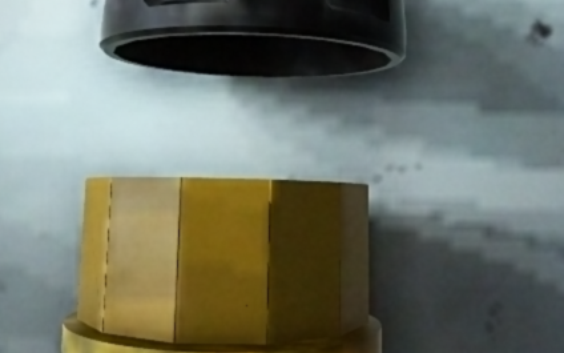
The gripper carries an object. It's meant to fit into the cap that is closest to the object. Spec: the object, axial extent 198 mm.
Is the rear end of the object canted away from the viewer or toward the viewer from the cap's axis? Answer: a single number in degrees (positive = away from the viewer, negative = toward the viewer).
-3

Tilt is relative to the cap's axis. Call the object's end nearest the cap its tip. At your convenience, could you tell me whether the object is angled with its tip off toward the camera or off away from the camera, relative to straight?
Away

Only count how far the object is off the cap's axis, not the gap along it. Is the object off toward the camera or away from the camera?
toward the camera

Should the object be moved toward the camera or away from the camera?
away from the camera
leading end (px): (229,181)
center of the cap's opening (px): (252,59)
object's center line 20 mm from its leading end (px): (225,305)
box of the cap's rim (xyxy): [117, 34, 391, 76]
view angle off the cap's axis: 82°
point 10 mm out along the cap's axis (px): (251,116)
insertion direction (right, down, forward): [0.03, -0.99, 0.10]
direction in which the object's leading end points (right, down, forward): [0.02, -0.99, 0.16]
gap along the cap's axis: 21.1 mm
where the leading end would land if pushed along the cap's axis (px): (233,56)
